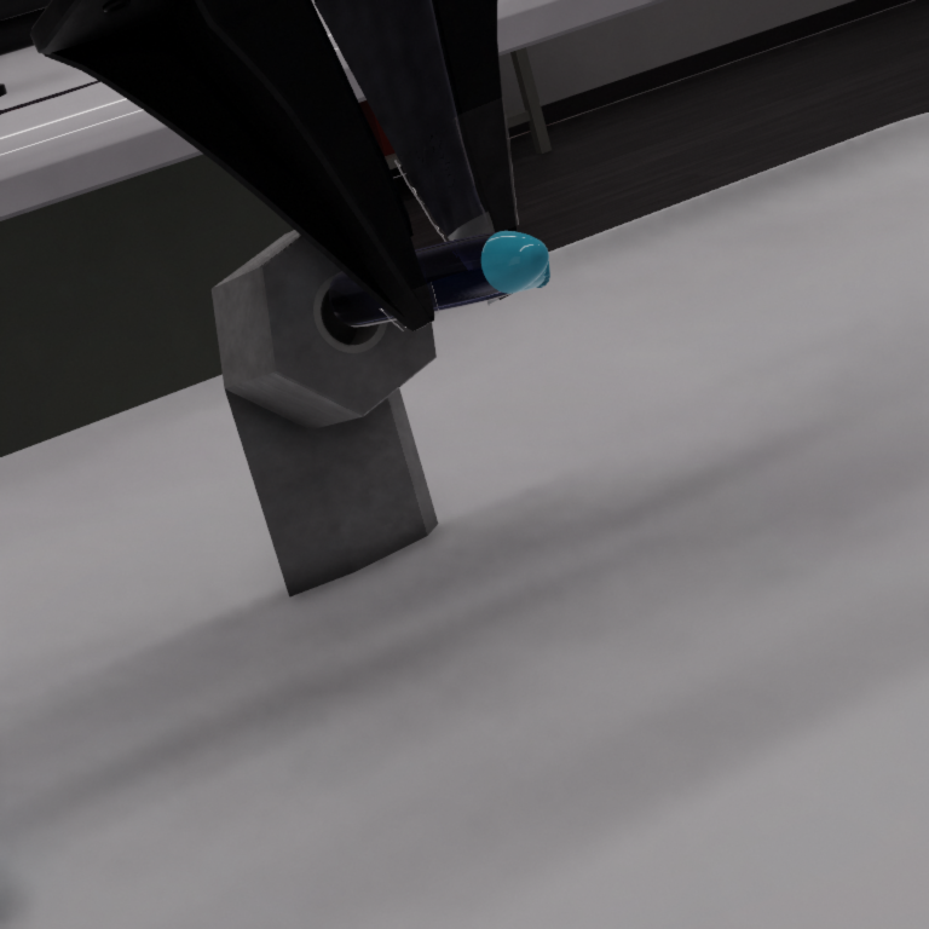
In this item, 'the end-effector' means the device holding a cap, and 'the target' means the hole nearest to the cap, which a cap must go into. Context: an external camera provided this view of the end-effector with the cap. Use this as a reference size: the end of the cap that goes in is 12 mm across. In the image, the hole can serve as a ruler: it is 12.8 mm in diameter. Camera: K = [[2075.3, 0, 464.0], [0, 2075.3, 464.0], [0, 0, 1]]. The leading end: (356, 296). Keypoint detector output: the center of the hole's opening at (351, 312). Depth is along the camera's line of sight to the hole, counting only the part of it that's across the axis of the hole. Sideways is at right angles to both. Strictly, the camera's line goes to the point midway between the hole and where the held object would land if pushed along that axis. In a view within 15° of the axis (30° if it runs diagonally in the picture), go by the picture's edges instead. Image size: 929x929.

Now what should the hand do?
Swing the cap's tail end 4 degrees toward the top of the picture, pivoting on its leading end. Move the cap 2.6 mm toward the bottom of the picture. Then slide it straight in.
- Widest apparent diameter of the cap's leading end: 62 px
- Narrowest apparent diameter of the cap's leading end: 54 px
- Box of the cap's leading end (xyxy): [328, 266, 383, 327]
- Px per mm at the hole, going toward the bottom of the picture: 5.1
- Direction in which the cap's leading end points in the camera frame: [-0.50, 0.03, 0.86]
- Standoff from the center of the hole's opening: 4.1 mm
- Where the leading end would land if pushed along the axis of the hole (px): (347, 299)
